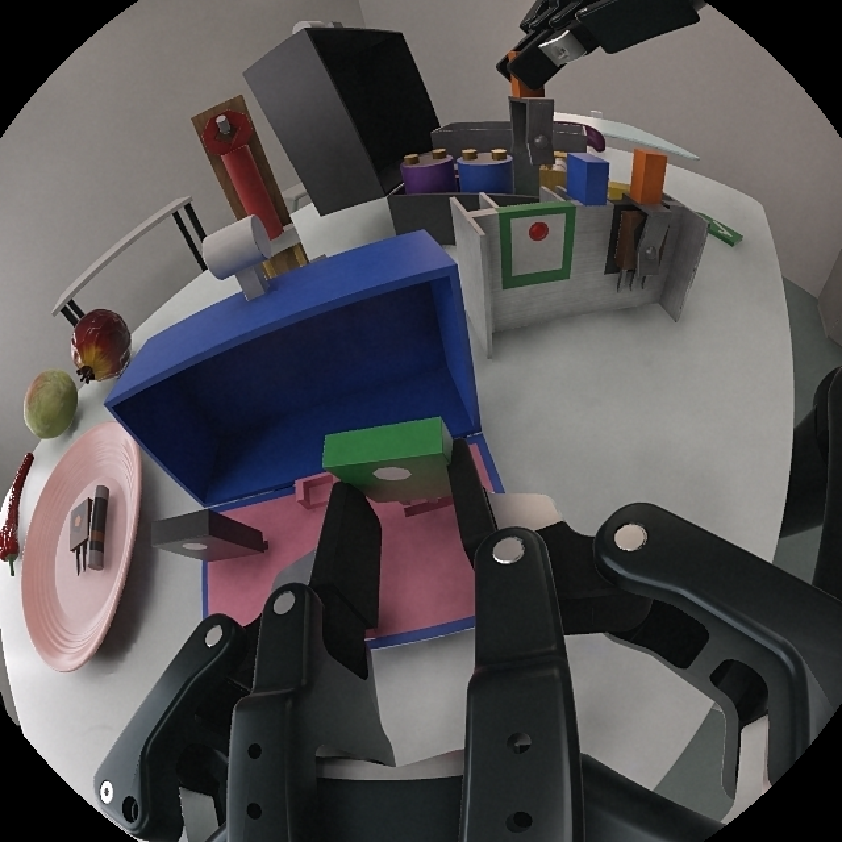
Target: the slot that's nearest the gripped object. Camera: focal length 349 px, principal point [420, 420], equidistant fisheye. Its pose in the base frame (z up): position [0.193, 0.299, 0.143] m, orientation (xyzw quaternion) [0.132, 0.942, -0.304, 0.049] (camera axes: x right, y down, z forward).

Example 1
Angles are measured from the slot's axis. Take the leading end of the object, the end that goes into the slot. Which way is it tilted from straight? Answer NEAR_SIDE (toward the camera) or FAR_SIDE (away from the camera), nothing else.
FAR_SIDE
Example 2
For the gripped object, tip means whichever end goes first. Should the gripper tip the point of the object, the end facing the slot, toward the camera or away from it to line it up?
Toward the camera
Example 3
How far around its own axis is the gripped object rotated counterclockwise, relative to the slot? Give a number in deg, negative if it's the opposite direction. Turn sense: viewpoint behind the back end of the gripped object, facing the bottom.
-13
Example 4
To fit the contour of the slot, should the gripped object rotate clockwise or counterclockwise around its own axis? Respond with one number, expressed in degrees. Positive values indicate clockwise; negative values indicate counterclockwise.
-13
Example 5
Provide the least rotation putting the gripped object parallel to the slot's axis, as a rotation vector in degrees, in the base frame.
[5, -8, 0]
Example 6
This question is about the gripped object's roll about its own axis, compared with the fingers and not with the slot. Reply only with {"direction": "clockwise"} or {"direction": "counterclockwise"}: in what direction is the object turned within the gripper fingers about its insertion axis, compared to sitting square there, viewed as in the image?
{"direction": "clockwise"}
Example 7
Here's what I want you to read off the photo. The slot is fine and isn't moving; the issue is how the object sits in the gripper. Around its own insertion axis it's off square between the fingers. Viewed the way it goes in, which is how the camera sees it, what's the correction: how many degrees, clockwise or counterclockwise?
13 degrees counterclockwise
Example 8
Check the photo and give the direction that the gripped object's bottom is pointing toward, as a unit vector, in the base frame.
[-0.14, -0.08, -0.99]
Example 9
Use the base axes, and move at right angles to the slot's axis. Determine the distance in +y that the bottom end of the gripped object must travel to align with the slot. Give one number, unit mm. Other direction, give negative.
0.0
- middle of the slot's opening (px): [436, 504]
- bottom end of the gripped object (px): [436, 501]
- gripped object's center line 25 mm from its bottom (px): [415, 481]
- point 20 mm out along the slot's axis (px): [428, 482]
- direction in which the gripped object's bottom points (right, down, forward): [0.28, 0.45, 0.85]
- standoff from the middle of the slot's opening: 2.8 mm
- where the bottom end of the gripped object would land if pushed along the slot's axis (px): [437, 503]
